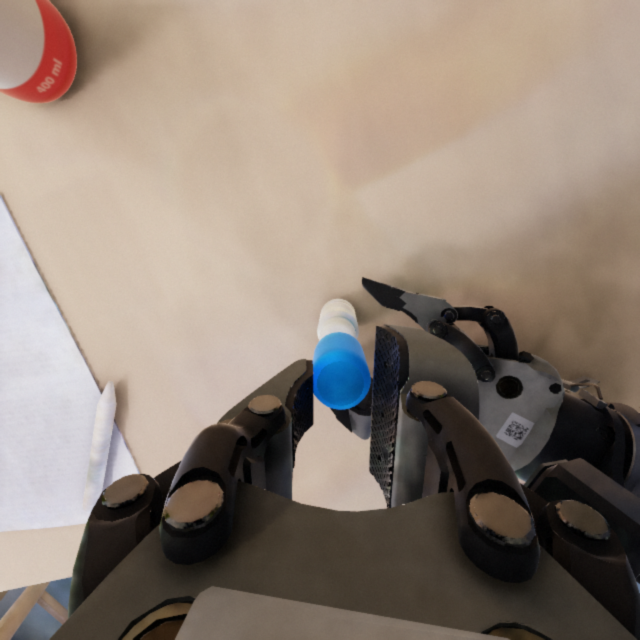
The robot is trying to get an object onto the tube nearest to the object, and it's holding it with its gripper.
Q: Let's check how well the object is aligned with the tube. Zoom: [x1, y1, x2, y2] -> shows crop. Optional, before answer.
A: [280, 300, 390, 410]
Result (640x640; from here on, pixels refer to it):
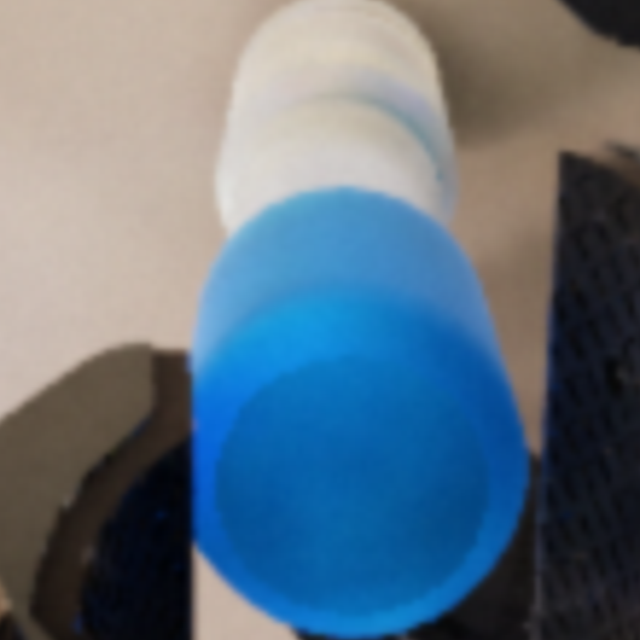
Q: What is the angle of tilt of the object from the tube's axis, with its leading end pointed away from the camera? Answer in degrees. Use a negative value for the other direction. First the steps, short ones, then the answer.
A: Leading end at (341, 326)
30 mm back along its center line: (349, 454)
If it were straight, that would be at (342, 482)
The difference has a component of 28.0 px towards the camera
At about 13.18 px/mm, that's 28.0 / 13.18 = 2.1 mm
Its rear end leans asin(2.1 / 30) = 4° that way, so its leading end points away from the camera
=> 4
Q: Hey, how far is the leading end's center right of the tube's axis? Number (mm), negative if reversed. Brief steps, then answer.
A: Leading end at (341, 326), tube at (337, 237)
Gap along the axis ≈ 25.4 mm
Pushed straight on, it lands at (340, 231)
Its miss has a component of 3.3 px right
Scale that way ≈ 10.15 px/mm
Offset = 3.3 / 10.15 = 0.3 mm
=> 0.3
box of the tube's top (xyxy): [227, 131, 448, 341]
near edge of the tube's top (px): (337, 129)
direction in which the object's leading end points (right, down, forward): [0.04, -0.19, 0.98]
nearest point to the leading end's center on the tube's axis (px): (337, 332)
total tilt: 4°
